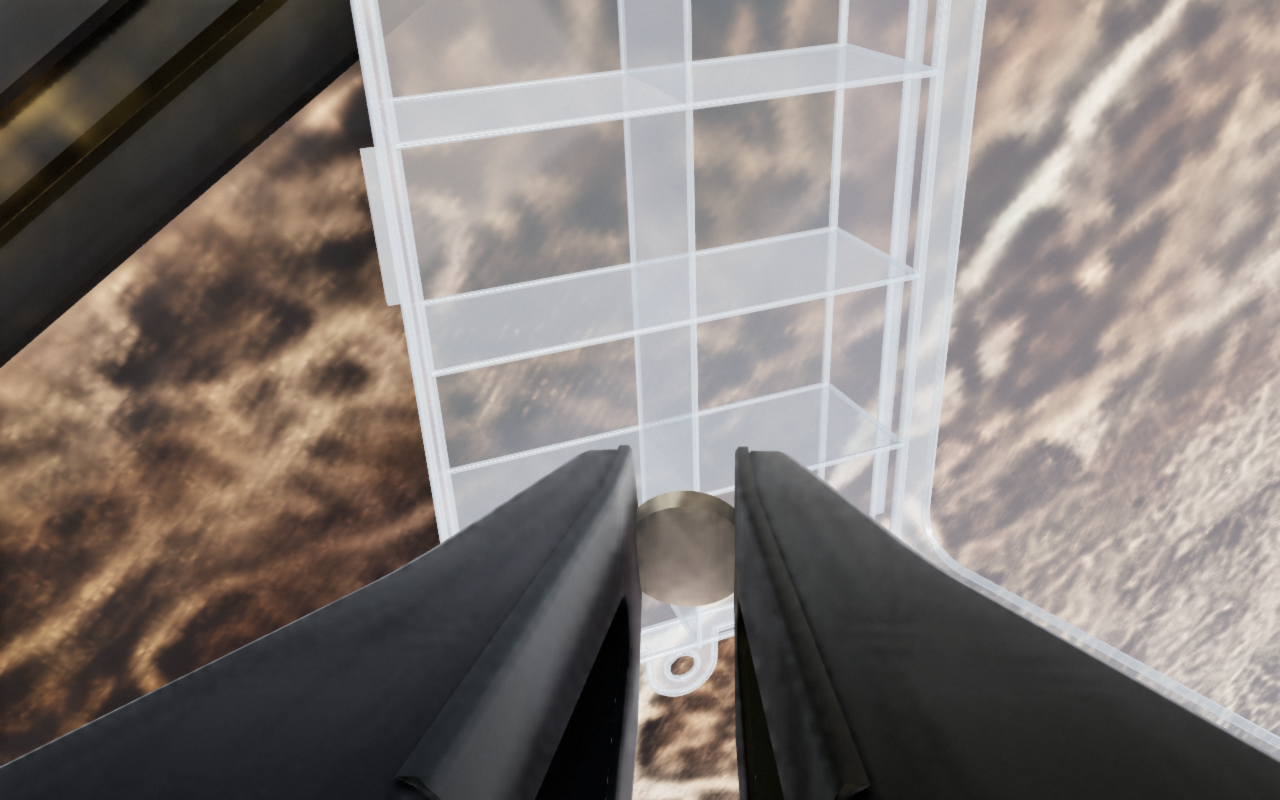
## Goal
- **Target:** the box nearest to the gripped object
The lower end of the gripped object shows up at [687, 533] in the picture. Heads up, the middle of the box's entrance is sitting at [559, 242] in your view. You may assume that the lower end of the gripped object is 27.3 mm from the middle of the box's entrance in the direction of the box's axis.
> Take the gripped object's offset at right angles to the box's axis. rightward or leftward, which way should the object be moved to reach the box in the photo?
leftward

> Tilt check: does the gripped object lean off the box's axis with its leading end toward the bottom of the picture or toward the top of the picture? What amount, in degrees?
Up, 4°

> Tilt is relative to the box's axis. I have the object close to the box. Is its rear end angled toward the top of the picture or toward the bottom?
Bottom

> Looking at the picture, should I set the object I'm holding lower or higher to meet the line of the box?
higher

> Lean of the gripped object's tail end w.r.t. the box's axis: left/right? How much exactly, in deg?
Left, 26°

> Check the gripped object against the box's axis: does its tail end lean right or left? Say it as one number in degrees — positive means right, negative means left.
-26
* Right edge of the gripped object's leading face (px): [751, 538]
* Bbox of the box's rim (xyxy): [400, 110, 690, 370]
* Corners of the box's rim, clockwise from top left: [400, 149], [685, 110], [690, 318], [435, 370]
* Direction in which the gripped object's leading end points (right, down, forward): [0.08, -0.53, 0.84]
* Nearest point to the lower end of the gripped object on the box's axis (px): [653, 340]
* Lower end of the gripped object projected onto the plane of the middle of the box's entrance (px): [595, 407]
